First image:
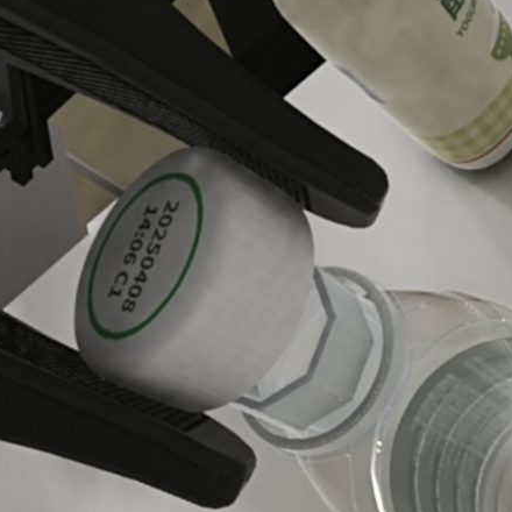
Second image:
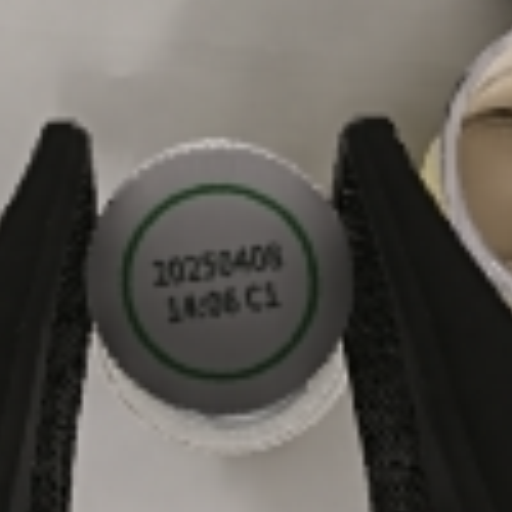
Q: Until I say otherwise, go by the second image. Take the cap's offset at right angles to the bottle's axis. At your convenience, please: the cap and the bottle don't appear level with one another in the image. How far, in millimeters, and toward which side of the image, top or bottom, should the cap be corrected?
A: Toward the bottom, 10.1 mm
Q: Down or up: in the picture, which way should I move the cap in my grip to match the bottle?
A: down
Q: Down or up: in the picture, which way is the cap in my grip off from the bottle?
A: up
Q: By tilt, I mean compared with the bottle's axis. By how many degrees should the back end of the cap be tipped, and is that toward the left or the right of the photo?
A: 2°, toward the left.
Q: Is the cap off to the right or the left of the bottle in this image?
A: The left
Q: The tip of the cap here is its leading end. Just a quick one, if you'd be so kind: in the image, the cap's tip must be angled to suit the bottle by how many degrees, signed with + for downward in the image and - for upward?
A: +9°
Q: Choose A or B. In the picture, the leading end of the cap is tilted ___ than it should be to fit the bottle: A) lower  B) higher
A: B
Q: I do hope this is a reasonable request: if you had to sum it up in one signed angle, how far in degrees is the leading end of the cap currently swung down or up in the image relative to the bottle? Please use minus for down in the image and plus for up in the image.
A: +9°
